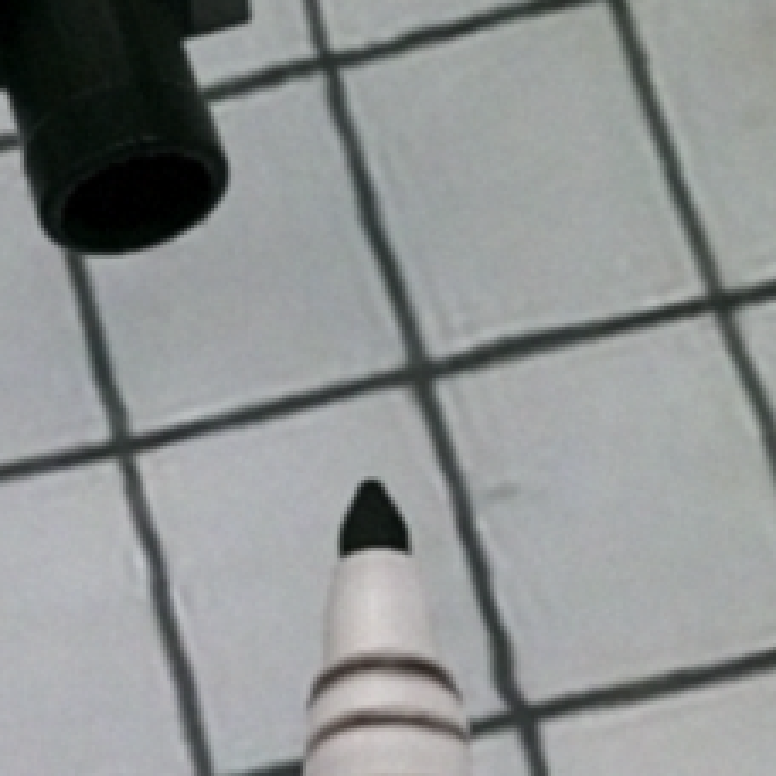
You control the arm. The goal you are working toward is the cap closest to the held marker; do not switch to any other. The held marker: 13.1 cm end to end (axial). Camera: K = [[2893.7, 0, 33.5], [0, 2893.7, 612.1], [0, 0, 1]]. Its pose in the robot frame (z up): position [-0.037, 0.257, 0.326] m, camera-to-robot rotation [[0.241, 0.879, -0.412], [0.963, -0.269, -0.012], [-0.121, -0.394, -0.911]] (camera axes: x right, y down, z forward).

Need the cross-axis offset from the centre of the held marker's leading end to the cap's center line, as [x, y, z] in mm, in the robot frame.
[0.0, -10.5, -1.8]
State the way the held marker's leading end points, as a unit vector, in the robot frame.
[-0.96, 0.23, -0.14]
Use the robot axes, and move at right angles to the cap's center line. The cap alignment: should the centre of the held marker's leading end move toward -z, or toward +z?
-z
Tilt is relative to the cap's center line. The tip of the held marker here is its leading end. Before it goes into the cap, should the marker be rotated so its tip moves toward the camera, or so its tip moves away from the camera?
It should be rotated so its tip moves toward the camera.
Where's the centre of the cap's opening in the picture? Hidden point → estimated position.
(136, 202)
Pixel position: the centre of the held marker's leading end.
(370, 483)
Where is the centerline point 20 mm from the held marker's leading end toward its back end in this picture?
(384, 712)
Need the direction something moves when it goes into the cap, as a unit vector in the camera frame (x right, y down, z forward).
[-0.24, -0.87, 0.42]
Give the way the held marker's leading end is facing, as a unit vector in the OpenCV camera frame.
[0.01, -0.85, 0.52]
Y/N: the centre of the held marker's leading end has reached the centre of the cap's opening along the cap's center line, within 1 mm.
no
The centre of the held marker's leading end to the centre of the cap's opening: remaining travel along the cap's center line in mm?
30.9 mm
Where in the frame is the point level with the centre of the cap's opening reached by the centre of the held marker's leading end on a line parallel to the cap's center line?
(259, 155)
